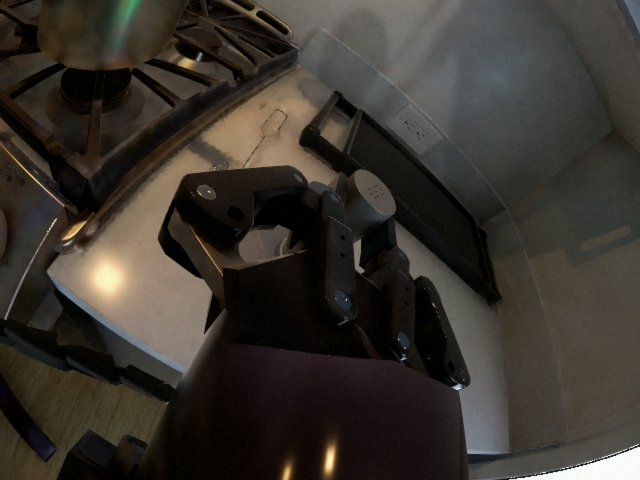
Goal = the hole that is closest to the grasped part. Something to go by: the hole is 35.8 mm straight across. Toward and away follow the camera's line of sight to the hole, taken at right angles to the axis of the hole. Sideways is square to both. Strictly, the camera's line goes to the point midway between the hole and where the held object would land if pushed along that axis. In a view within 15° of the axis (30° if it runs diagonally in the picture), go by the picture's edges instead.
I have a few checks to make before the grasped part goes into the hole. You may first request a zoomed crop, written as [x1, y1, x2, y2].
[220, 130, 420, 330]
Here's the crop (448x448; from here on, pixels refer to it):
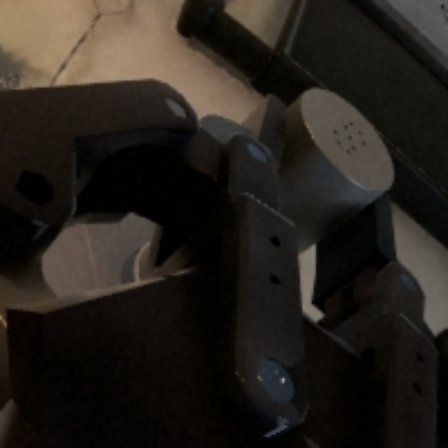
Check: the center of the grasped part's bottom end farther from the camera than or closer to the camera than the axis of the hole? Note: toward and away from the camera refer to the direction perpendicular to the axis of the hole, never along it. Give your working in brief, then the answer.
Leading end at (177, 284), hole at (167, 291)
Gap along the axis ≈ 9.5 mm
Pushed straight in, it lands at (162, 296)
Its miss has a component of 6.9 px closer to the camera
Scale that way ≈ 2.19 px/mm
Offset = 6.9 / 2.19 = 3.2 mm
Answer: closer
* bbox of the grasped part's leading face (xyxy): [132, 240, 218, 330]
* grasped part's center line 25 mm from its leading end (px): (222, 246)
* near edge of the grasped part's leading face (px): (148, 309)
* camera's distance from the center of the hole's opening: 21.6 cm
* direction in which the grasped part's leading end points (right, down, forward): [-0.58, 0.49, 0.65]
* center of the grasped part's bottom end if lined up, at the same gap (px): (182, 279)
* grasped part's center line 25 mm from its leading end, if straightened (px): (221, 247)
